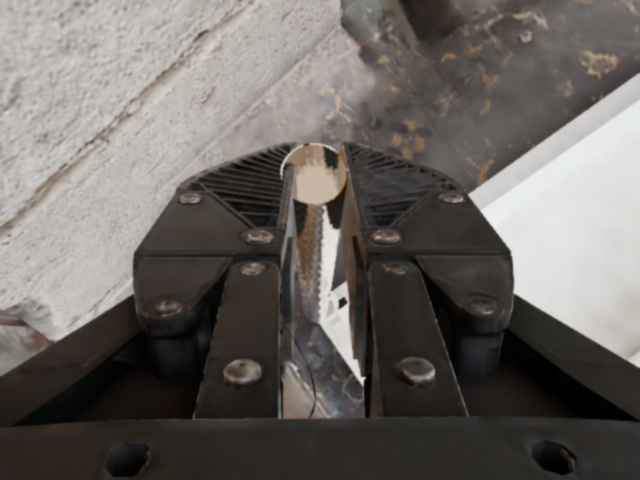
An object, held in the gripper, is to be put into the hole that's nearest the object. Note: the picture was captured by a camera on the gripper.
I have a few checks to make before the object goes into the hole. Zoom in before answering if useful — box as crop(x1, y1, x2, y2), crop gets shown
crop(270, 260, 370, 360)
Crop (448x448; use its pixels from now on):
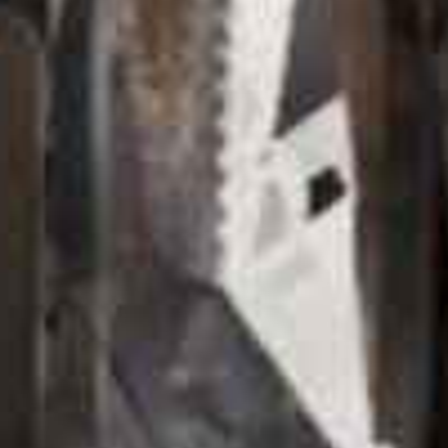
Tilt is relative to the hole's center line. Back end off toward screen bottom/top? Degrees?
Toward screen top, 4°
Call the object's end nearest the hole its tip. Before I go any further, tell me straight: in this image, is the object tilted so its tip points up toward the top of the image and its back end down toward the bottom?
No
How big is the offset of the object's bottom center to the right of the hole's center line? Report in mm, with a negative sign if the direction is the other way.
-5.0
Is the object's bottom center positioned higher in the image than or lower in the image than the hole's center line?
Lower
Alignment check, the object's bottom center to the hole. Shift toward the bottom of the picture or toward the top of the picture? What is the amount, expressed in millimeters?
3.9 mm up
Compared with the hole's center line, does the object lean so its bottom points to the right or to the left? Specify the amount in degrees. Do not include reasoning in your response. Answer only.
0°
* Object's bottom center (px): (204, 224)
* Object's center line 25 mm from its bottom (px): (204, 199)
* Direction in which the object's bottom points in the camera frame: [-0.01, 0.26, 0.96]
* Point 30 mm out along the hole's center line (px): (240, 182)
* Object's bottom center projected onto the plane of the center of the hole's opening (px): (205, 227)
